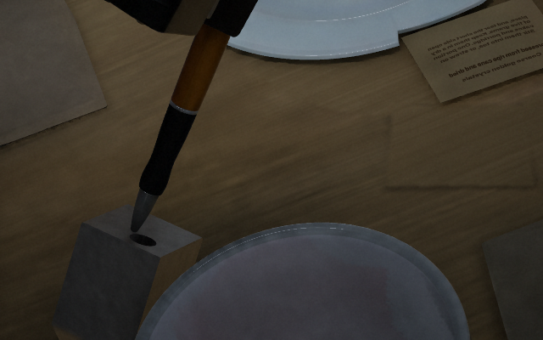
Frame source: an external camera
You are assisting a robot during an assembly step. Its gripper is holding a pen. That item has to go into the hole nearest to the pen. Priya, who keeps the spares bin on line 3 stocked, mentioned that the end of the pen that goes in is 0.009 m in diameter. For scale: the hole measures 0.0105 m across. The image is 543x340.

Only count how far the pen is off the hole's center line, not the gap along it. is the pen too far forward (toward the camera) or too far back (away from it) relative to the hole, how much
too far back, 4 mm

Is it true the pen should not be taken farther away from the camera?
Yes

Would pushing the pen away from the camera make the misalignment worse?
Yes

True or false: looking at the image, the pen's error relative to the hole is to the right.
False

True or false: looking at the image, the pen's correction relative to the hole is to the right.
True

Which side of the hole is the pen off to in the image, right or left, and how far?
Left, 4 mm

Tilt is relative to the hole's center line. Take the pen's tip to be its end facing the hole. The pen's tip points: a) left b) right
a

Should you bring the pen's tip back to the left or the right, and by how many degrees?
The right, 5°

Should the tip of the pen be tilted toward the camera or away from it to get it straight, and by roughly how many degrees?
Toward the camera, 2°
